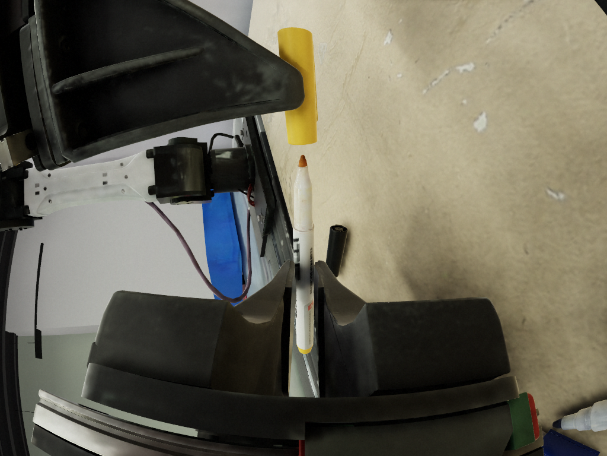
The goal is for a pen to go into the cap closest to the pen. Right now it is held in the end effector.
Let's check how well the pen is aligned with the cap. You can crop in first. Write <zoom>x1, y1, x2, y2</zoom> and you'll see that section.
<zoom>240, 130, 360, 250</zoom>
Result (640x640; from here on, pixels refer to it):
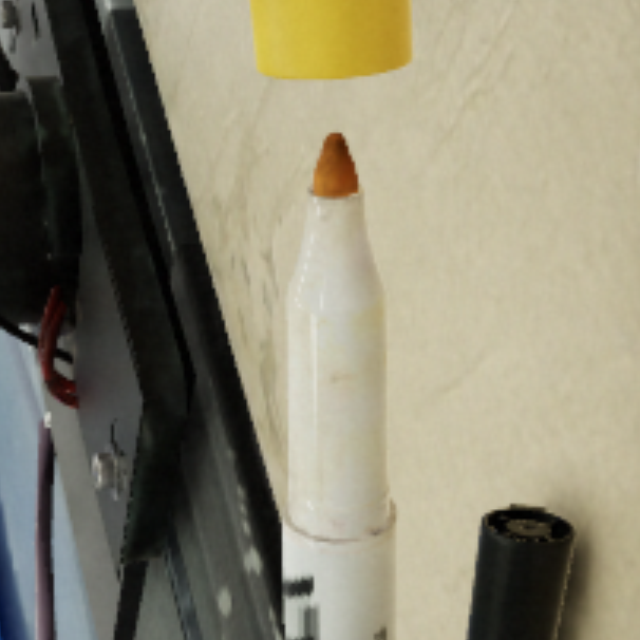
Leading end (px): (335, 133)
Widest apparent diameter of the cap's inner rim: 135 px
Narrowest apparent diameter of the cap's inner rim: 26 px
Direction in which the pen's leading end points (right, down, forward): [-0.01, -0.83, -0.55]
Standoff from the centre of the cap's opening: 7 mm
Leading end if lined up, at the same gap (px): (342, 159)
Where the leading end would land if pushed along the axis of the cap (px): (328, 43)
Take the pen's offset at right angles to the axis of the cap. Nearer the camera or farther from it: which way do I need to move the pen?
Nearer the camera.
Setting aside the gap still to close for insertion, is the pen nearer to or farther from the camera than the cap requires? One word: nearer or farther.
farther
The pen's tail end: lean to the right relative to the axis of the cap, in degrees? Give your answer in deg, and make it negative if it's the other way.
-3.5
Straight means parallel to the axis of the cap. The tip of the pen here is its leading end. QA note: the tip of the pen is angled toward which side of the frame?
Right
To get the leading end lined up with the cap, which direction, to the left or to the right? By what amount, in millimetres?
0 mm
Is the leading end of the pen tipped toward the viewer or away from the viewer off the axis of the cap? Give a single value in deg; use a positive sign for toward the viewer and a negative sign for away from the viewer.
5.5
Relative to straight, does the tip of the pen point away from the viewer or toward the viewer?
toward
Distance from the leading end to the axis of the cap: 8 mm
